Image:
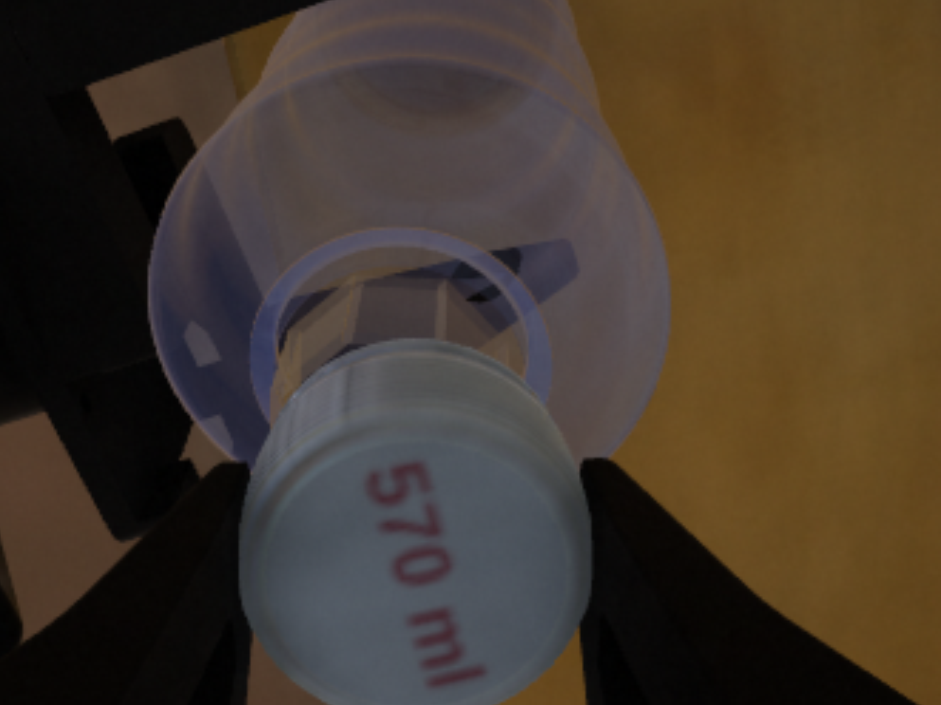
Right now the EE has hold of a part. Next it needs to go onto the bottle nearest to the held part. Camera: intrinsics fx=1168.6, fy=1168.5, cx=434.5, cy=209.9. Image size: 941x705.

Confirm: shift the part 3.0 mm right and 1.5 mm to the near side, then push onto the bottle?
Not yet. That move goes the wrong way. Swing the part's rear end 3° left and 5° to the far side, pivoting on its leading end. Shift the part 3.0 mm left and 1.5 mm to the near side. Then slide it straight on.
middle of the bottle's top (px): [389, 442]
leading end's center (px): [414, 478]
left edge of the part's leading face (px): [261, 467]
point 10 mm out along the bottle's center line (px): [383, 495]
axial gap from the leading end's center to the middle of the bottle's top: 4.2 mm
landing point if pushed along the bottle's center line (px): [415, 456]
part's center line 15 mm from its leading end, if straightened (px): [407, 569]
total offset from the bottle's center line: 3.3 mm
